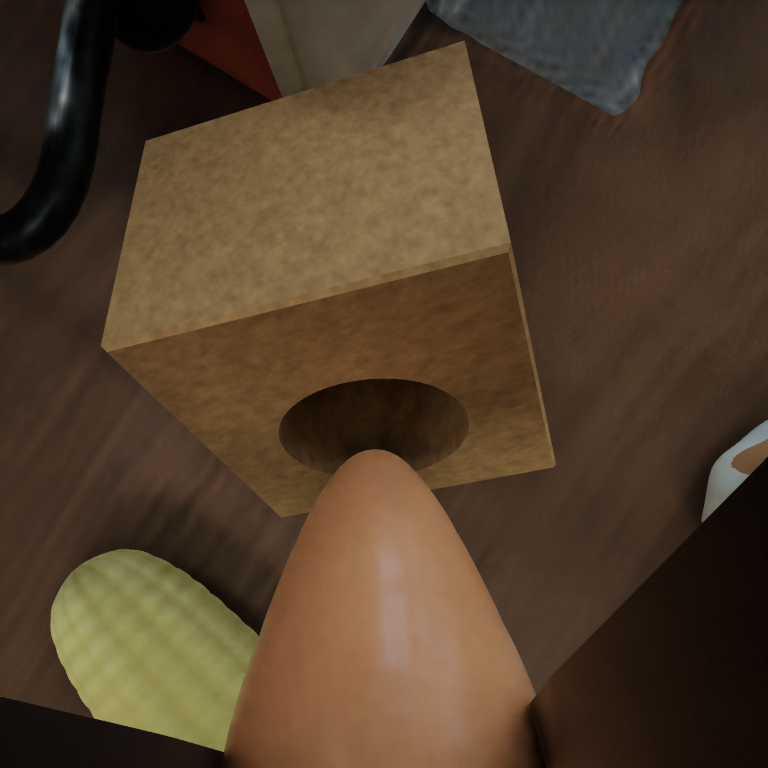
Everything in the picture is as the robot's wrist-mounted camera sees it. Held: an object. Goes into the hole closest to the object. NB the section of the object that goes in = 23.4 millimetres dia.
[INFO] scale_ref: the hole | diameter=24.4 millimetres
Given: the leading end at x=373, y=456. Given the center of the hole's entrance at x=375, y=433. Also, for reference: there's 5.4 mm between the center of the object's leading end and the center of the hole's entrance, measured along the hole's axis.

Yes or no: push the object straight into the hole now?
No. Tilt the object's rear end 4 degrees farther from the camera, pivoting on its leading end. Shift the object 3.9 mm farther from the camera. Then guide it straight in.

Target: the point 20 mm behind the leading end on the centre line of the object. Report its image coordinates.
x=382, y=622

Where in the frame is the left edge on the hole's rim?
x=279, y=439

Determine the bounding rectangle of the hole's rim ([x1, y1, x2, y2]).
[278, 378, 468, 477]

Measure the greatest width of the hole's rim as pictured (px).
190

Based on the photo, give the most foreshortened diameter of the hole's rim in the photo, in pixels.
98

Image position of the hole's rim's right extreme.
x=470, y=428

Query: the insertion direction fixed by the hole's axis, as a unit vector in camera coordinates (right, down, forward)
[-0.06, -0.82, 0.57]

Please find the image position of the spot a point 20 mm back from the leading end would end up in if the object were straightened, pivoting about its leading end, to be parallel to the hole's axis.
x=383, y=627

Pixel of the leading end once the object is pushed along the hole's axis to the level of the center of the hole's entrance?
x=371, y=417
